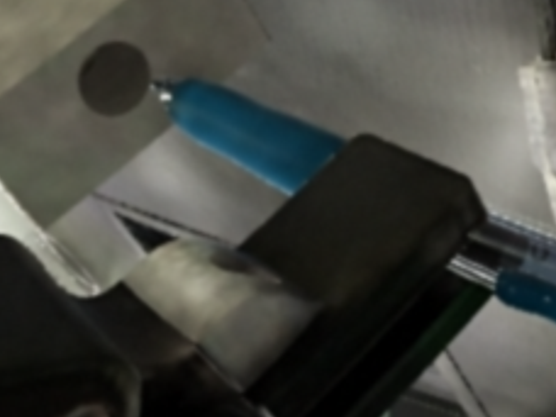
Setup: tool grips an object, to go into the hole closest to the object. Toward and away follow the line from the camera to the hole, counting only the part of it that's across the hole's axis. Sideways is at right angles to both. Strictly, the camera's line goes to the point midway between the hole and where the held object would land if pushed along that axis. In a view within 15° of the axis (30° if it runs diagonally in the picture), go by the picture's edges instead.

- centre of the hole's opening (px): (114, 79)
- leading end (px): (156, 84)
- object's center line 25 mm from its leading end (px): (232, 124)
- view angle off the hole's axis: 27°
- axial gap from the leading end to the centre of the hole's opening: 0.52 cm
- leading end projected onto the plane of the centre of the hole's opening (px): (144, 78)
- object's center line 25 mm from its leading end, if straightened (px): (222, 118)

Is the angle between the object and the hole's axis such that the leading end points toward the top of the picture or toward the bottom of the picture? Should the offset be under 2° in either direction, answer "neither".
neither

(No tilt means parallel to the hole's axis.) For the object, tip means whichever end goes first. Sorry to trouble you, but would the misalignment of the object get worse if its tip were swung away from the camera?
No

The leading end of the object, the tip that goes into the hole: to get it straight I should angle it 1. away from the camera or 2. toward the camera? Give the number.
1

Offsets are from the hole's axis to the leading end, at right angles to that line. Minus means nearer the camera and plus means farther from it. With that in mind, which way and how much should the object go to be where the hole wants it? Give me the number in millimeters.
-5.5 mm

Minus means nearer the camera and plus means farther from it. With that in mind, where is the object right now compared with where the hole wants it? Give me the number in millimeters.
+5.5 mm
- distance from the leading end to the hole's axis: 0.62 cm
